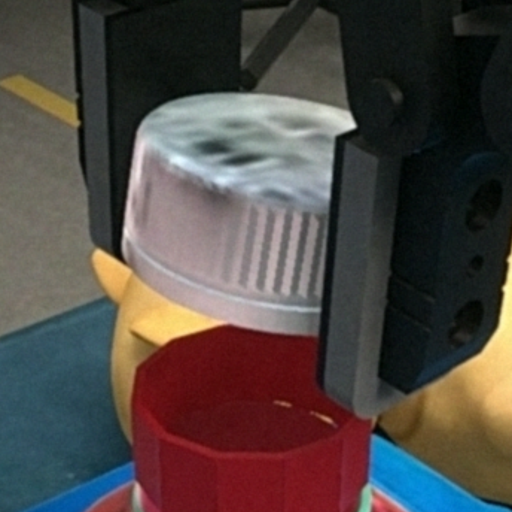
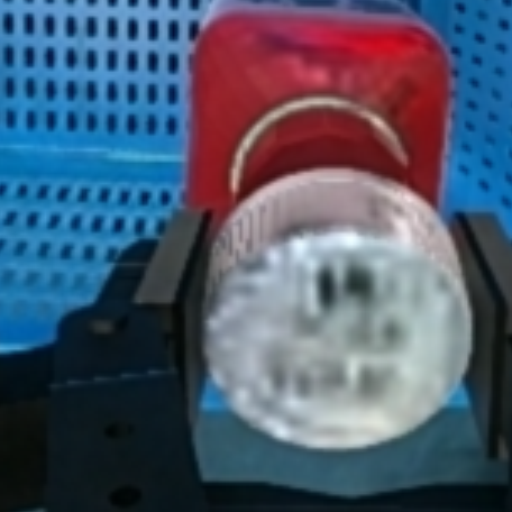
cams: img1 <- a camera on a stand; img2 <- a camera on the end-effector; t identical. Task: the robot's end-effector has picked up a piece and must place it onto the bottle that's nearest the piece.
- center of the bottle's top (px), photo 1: [252, 387]
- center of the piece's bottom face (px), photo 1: [272, 263]
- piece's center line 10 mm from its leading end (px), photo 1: [284, 193]
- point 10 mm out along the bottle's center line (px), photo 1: [253, 325]
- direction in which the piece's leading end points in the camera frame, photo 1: [-0.17, 0.84, 0.51]
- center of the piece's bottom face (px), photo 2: [333, 281]
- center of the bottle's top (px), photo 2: [326, 218]
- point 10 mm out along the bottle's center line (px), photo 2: [330, 240]
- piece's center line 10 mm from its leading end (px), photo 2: [335, 319]
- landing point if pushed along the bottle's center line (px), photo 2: [326, 237]
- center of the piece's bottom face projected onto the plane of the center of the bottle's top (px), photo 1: [271, 378]
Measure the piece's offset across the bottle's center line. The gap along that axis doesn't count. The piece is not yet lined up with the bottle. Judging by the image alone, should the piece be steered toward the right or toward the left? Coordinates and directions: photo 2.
Toward the right
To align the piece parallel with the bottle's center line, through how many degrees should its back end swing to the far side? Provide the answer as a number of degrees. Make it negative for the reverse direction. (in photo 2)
-9
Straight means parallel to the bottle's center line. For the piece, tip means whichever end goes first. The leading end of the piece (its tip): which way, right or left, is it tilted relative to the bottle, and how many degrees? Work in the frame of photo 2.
Right, 4°
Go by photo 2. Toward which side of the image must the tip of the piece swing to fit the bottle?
Left
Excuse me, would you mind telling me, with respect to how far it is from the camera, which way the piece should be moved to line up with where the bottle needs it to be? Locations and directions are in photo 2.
Nearer the camera
